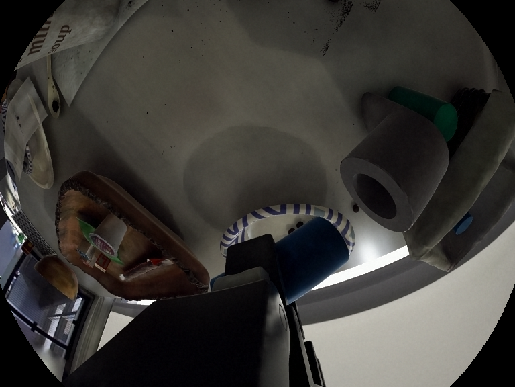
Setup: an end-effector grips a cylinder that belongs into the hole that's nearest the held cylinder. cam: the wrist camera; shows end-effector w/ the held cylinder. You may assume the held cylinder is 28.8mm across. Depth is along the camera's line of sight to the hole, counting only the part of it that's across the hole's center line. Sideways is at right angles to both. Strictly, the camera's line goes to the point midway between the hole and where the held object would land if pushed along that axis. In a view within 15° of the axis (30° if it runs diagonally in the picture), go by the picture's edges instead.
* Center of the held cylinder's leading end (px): [330, 240]
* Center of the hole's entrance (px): [373, 197]
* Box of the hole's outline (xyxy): [352, 173, 396, 219]
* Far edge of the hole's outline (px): [366, 205]
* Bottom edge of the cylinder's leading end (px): [346, 262]
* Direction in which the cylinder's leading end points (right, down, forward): [0.86, -0.47, 0.20]
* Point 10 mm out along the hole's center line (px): [362, 209]
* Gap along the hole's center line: 34 mm
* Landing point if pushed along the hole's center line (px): [373, 196]
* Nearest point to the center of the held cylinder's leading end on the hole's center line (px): [330, 240]

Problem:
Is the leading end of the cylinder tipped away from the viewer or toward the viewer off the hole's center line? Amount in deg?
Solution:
Away, 15°

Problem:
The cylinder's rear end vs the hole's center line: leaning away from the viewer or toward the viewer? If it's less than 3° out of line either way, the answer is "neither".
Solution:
Toward

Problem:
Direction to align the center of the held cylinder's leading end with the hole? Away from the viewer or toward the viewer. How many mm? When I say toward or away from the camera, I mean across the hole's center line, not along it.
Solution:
0 mm

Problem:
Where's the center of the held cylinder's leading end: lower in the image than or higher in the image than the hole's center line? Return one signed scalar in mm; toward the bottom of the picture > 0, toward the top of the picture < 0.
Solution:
0
